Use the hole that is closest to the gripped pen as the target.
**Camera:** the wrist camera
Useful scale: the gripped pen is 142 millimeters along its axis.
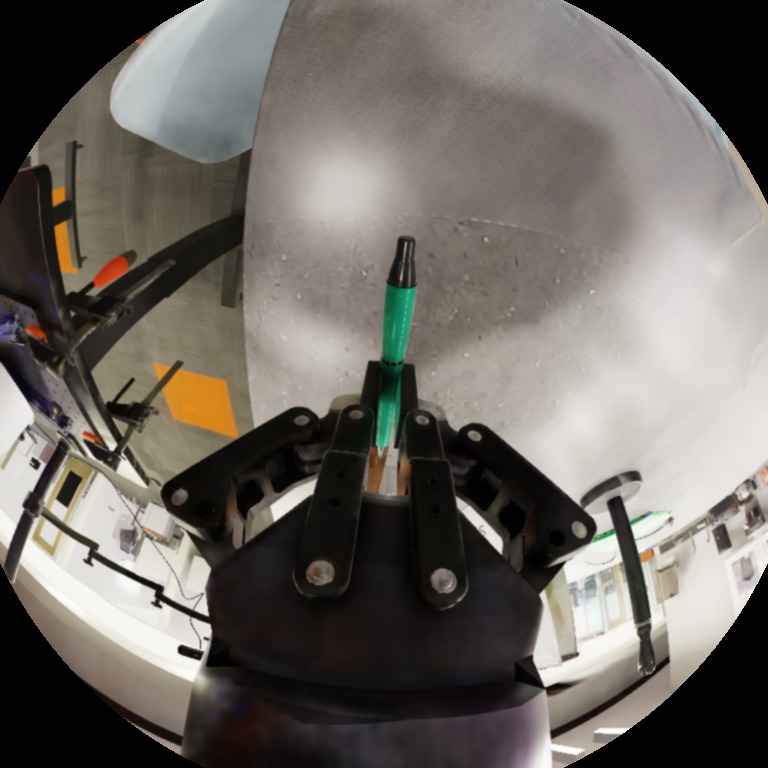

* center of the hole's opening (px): (369, 461)
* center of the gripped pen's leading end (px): (379, 458)
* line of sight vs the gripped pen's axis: 30.8°
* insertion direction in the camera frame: [-0.11, 0.73, 0.68]
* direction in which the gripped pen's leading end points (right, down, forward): [-0.08, 0.71, 0.70]
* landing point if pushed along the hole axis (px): (379, 459)
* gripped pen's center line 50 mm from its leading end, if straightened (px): (388, 409)
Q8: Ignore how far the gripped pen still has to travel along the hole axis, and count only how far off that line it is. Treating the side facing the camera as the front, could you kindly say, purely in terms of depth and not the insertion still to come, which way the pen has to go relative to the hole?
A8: Toward the front
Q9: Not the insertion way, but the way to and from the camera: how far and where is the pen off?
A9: 3.0 mm too far from the camera
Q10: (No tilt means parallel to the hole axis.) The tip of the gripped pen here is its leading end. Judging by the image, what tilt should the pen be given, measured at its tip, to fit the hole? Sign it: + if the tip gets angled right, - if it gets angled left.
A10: -1.7°
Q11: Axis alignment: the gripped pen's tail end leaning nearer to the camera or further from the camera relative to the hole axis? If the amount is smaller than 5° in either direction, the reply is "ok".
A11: ok
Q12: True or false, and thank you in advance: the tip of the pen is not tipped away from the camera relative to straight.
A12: False
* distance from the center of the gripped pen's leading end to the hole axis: 7.1 mm
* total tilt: 2.5°
